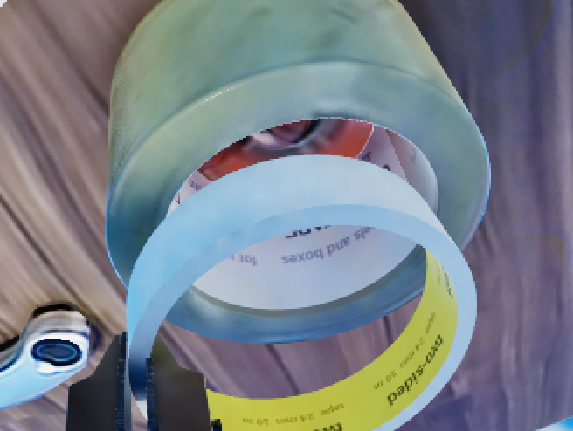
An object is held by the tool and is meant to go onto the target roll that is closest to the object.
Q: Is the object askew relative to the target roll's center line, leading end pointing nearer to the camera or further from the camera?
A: Further
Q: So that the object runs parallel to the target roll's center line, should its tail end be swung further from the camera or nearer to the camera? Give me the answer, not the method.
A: Further
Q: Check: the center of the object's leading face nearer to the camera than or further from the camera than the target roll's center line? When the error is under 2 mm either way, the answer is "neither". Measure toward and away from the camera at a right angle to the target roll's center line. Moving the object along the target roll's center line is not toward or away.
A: Further
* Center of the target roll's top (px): (304, 233)
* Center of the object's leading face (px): (291, 300)
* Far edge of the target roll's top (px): (324, 339)
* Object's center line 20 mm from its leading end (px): (306, 348)
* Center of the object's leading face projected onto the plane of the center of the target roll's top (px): (284, 262)
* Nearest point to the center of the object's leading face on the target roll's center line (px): (313, 271)
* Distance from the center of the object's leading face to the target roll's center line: 13 mm
